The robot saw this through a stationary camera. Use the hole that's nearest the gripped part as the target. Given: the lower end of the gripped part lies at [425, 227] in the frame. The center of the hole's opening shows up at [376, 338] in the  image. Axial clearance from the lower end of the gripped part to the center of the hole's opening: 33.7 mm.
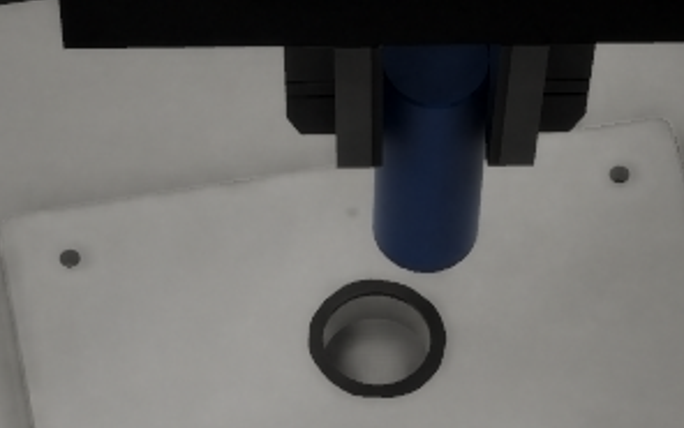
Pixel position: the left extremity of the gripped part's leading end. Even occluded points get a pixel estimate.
[372, 224]
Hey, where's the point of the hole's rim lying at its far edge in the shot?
[379, 292]
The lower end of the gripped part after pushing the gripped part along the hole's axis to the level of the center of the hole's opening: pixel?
[418, 341]
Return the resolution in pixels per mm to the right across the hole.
6.3
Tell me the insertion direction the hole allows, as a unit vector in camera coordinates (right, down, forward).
[0.00, 0.51, 0.86]
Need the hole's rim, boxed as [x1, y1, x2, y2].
[323, 292, 430, 383]
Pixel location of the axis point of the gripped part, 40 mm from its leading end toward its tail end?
[434, 95]
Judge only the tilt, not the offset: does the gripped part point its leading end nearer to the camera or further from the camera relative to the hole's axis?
Further
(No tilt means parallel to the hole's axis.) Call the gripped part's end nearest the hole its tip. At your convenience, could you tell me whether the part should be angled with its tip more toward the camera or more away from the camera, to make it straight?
Toward
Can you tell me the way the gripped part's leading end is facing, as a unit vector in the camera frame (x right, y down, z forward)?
[0.00, 0.44, 0.90]
